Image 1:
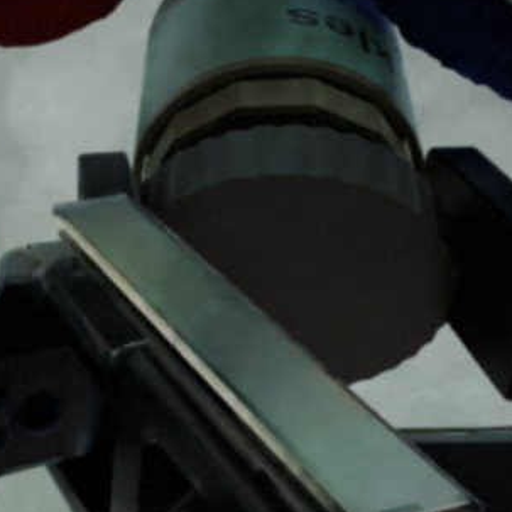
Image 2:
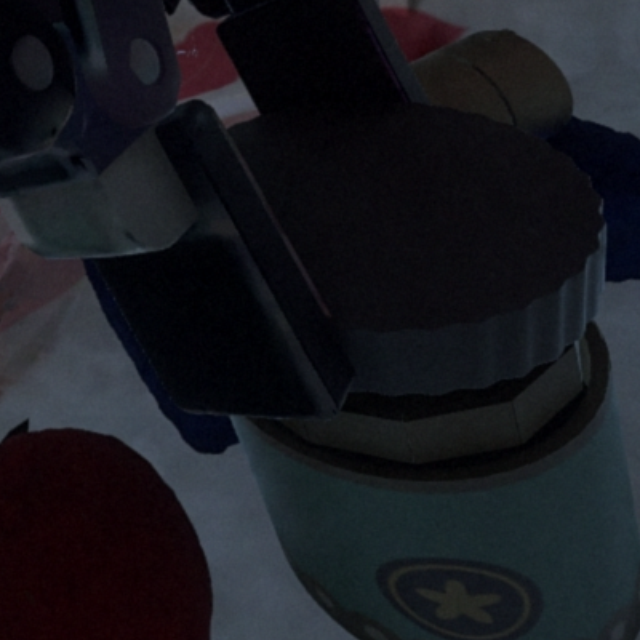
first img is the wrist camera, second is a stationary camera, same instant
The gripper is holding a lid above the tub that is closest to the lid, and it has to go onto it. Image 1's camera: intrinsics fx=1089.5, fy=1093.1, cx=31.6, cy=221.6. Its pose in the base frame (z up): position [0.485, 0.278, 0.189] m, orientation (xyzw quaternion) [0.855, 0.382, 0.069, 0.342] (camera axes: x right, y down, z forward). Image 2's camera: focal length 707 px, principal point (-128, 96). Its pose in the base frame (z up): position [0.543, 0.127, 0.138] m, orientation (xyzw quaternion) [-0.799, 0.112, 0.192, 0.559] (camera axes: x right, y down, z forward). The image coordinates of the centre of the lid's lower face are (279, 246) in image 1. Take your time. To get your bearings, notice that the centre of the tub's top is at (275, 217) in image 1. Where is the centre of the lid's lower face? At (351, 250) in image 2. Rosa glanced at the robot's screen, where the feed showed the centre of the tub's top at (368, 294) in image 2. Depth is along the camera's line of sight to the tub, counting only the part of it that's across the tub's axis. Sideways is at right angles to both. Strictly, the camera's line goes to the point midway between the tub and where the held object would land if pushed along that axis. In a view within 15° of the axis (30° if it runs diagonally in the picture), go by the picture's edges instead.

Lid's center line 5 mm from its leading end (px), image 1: (280, 271)
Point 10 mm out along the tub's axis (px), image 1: (277, 259)
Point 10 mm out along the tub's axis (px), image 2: (352, 239)
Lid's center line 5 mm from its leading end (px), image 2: (347, 222)
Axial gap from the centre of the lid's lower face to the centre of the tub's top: 7.7 mm
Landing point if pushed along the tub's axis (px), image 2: (364, 292)
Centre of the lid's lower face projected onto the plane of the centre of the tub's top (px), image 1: (277, 214)

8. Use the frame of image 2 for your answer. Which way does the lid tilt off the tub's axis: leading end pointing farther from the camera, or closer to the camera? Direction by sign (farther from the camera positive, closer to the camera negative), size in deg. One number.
2

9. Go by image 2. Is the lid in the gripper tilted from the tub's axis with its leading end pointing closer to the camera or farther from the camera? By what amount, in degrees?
2° farther

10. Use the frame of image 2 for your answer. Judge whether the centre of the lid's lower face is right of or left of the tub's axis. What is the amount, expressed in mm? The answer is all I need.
0.4 mm left

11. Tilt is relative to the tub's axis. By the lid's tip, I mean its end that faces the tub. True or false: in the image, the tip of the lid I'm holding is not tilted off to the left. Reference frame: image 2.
False

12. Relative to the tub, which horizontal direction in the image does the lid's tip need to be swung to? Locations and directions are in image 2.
Right

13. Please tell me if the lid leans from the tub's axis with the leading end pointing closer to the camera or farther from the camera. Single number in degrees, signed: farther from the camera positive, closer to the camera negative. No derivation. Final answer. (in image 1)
-6

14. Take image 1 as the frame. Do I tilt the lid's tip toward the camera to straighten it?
No.
